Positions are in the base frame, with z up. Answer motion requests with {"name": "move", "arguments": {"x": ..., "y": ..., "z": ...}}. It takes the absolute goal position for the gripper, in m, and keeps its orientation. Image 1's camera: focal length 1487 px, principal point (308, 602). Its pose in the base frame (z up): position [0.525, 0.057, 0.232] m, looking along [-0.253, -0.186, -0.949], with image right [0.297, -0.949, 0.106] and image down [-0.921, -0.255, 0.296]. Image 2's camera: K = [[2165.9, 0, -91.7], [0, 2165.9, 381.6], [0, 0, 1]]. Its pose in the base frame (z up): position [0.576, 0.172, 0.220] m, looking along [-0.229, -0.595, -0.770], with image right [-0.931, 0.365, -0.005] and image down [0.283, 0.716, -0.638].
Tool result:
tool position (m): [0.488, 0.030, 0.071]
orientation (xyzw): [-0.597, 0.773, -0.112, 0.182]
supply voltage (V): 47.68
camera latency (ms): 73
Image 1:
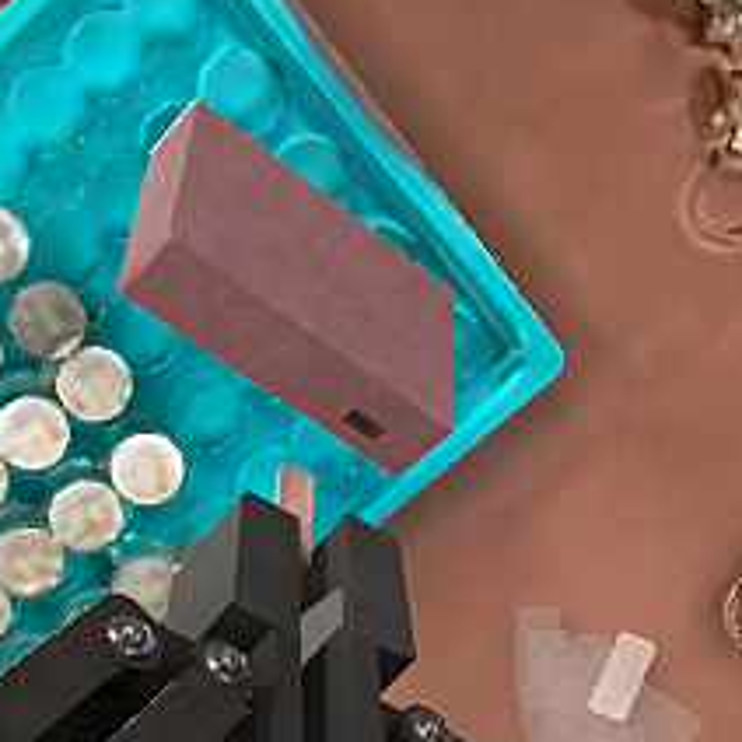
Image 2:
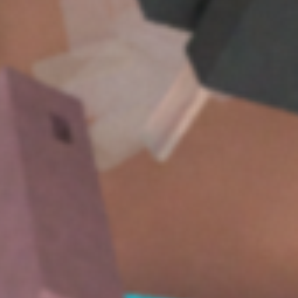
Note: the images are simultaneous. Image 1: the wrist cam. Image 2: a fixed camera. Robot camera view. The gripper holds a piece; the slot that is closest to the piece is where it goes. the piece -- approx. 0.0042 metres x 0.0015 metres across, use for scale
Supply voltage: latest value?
47.68 V
